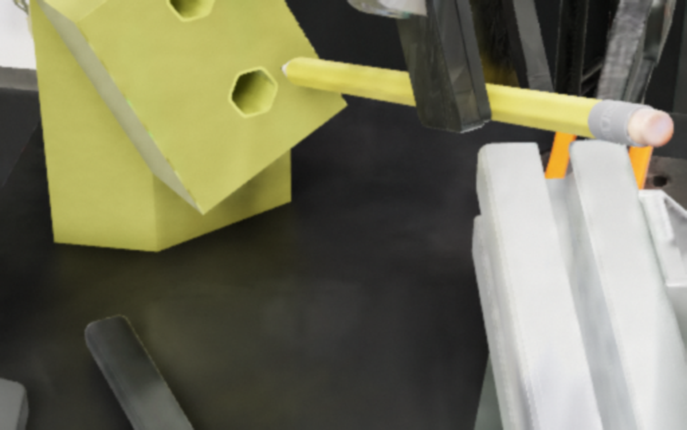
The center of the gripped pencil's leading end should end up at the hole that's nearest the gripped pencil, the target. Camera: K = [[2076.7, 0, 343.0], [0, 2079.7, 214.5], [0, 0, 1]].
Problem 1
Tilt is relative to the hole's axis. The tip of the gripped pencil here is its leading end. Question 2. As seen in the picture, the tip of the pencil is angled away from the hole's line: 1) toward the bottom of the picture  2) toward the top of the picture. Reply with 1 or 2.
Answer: 1

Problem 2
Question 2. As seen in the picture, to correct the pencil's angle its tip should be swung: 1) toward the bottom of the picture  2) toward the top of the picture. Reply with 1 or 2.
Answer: 2

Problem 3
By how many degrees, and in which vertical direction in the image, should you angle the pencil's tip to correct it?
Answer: 11° up

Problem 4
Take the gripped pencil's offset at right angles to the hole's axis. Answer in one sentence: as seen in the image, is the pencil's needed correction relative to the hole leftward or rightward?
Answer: Its needed correction is leftward.

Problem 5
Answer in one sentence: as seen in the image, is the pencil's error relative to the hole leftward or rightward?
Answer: Its error is rightward.

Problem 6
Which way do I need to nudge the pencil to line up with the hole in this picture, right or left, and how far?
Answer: Left, 7.9 mm

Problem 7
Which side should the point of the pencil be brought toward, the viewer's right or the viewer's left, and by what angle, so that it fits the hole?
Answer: The viewer's left, 2°

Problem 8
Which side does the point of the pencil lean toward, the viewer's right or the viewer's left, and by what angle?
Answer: The viewer's right, 2°

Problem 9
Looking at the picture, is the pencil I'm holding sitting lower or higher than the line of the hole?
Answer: higher

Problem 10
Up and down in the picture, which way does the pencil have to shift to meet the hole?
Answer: Down

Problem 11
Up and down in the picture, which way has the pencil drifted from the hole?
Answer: Up
